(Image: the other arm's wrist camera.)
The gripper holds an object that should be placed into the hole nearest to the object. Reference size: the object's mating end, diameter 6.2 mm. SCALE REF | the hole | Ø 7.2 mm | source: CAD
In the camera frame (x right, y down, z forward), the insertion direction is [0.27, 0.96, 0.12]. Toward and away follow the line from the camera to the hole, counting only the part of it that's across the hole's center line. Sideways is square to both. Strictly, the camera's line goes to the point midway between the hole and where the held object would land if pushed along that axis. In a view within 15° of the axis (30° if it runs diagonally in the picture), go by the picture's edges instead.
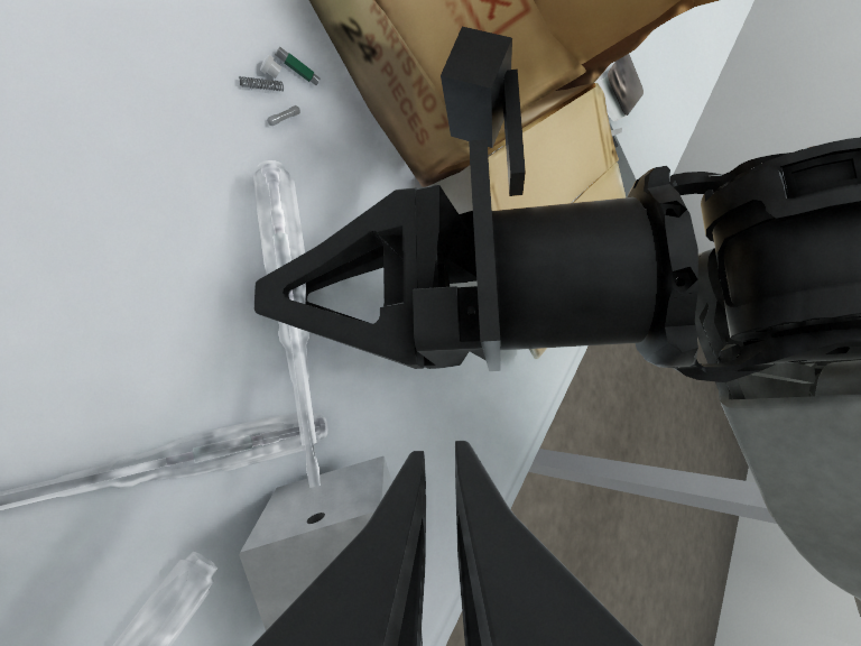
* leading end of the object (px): (315, 486)
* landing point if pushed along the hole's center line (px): (322, 508)
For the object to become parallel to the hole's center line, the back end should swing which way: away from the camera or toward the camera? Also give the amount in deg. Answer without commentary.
17 degrees toward
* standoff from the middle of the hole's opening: 9.7 mm
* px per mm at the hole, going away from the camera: 1.1
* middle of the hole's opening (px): (315, 518)
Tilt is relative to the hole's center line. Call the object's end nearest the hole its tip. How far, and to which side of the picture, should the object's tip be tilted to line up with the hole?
10° to the right
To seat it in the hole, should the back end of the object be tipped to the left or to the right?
left
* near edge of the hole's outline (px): (317, 522)
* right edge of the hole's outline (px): (325, 514)
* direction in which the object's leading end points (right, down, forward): [0.20, 0.95, -0.22]
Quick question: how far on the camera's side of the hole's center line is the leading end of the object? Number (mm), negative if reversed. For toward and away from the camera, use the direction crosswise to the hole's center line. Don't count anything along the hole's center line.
-5.6
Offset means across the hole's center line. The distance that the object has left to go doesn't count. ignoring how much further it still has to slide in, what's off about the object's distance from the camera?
it's too far
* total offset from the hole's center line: 6.5 mm
